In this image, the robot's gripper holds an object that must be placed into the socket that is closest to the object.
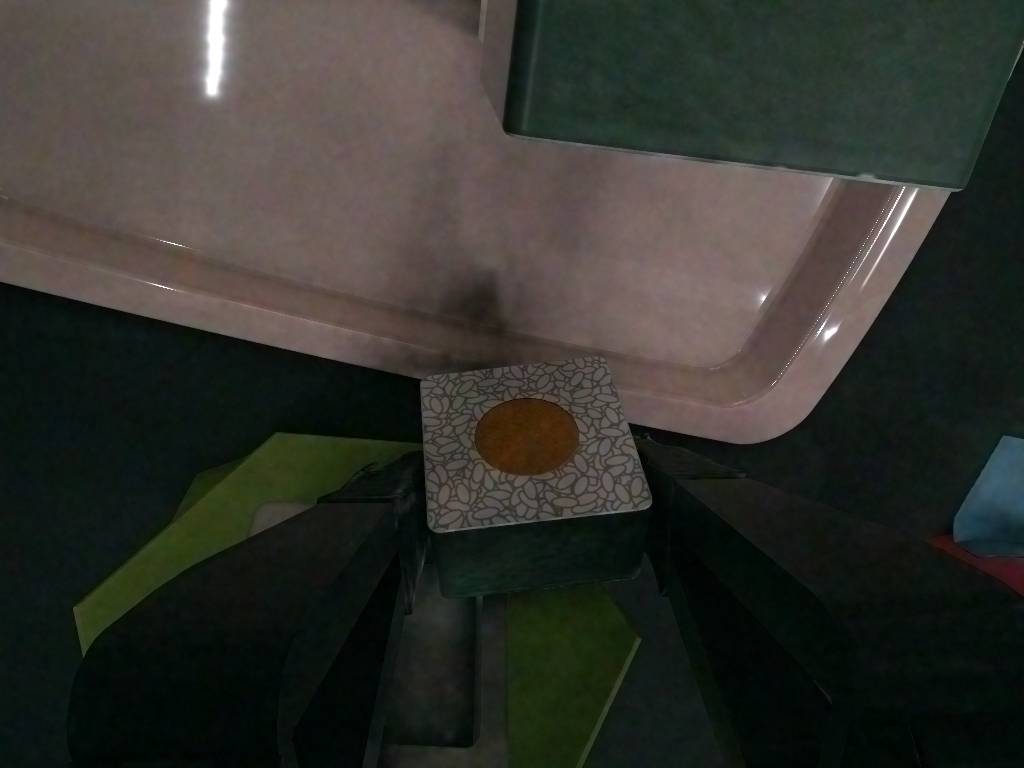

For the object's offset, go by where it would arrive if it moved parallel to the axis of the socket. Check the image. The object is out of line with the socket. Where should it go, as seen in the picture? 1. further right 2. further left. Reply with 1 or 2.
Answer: 2

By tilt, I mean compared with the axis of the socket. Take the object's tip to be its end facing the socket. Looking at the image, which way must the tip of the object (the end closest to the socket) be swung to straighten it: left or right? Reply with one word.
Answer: left

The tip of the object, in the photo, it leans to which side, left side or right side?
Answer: right

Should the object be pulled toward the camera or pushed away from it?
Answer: pulled

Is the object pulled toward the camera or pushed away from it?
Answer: pushed

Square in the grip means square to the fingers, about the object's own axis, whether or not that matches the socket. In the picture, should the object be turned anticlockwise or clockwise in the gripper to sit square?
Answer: clockwise

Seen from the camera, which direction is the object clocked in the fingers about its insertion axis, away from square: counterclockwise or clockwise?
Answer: counterclockwise

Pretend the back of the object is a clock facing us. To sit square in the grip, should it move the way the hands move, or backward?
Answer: It should move the way the hands move, 5°.

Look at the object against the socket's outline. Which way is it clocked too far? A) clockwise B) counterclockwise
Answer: B

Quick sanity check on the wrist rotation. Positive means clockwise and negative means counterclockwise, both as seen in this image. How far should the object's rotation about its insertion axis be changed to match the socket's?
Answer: 7°

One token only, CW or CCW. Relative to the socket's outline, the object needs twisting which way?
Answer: CW
